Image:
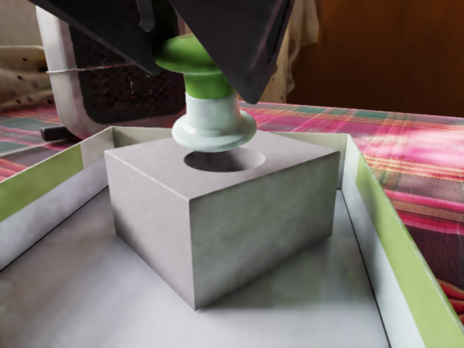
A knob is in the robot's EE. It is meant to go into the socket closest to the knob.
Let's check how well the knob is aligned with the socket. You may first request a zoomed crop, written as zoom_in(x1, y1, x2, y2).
zoom_in(80, 0, 320, 240)
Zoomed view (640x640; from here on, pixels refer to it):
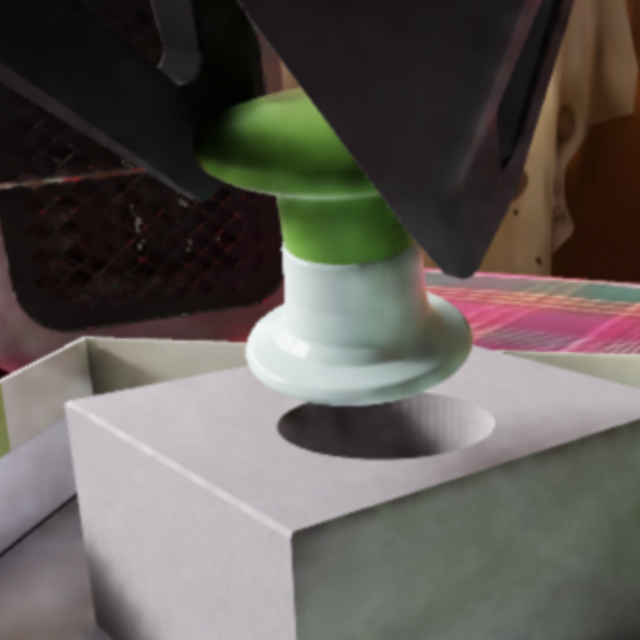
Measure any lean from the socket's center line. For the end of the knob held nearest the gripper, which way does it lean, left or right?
left
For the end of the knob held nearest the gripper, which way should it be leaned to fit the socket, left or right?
right
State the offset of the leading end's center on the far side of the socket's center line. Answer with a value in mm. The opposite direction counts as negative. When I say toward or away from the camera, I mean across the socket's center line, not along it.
-10.0
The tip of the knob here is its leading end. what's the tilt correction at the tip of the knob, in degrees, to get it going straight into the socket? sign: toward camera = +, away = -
+15°
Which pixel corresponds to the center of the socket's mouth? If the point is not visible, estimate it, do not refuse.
(386, 421)
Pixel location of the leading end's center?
(360, 348)
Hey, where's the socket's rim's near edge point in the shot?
(388, 459)
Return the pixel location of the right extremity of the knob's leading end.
(472, 341)
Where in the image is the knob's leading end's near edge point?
(361, 408)
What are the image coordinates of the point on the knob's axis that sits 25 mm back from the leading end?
(345, 168)
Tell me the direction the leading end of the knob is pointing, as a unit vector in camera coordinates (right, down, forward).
[0.05, 0.81, 0.58]
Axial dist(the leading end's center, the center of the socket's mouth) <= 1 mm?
No
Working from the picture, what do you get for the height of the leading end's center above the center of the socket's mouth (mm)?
14.0 mm
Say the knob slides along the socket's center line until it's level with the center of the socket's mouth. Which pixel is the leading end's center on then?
(362, 444)
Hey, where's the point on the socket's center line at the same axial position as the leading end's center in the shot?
(384, 331)
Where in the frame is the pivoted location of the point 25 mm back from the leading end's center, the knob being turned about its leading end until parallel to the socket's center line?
(355, 158)
